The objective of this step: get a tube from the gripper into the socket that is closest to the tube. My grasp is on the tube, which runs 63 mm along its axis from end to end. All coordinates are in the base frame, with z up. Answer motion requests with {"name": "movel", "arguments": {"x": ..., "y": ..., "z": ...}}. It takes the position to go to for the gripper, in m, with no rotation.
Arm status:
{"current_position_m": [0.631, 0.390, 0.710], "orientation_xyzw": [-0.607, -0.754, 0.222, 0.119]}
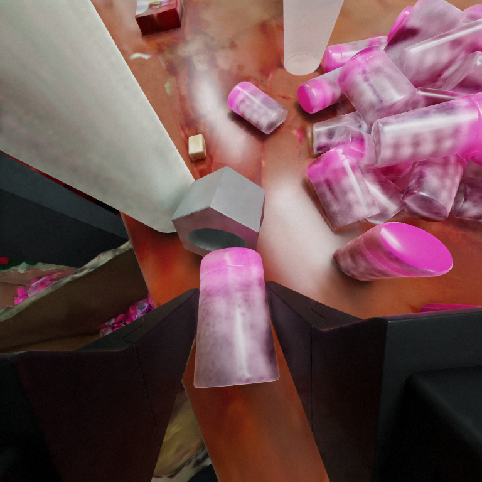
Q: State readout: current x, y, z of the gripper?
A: [0.631, 0.390, 0.710]

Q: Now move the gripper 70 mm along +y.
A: {"name": "movel", "arguments": {"x": 0.631, "y": 0.460, "z": 0.710}}
